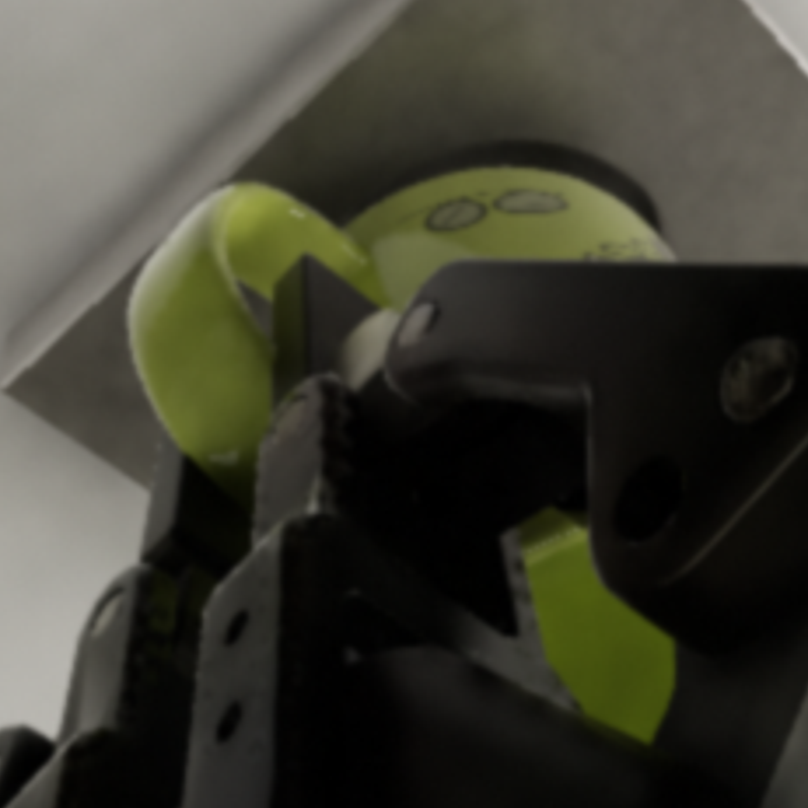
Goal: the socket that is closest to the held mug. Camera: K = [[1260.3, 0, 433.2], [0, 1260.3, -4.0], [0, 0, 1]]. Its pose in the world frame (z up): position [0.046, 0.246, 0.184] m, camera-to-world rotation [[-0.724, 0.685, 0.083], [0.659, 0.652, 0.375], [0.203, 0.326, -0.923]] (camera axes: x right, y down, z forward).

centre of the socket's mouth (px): (493, 324)
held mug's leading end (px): (484, 365)
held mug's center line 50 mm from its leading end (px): (555, 543)
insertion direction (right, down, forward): [-0.20, -0.33, 0.92]
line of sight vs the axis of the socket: 37°
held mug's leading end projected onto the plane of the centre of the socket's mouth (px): (458, 301)
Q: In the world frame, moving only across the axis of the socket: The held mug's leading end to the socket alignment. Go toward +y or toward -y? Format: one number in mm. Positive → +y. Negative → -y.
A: 10
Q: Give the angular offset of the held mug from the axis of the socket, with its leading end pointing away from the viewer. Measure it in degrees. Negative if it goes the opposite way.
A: 3
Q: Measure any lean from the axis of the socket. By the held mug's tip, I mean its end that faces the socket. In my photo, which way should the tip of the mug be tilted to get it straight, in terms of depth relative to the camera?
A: Toward the camera
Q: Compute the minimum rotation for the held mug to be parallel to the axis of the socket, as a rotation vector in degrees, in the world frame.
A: [-3, 1, 0]
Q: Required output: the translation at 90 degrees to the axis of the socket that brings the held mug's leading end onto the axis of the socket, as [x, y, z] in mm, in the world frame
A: [-1.2, 9.9, 0.0]
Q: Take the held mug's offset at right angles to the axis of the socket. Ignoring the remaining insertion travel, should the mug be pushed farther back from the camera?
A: Yes.
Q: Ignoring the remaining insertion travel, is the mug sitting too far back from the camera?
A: No.
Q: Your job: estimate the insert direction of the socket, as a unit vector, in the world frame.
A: [0.00, 0.00, -1.00]
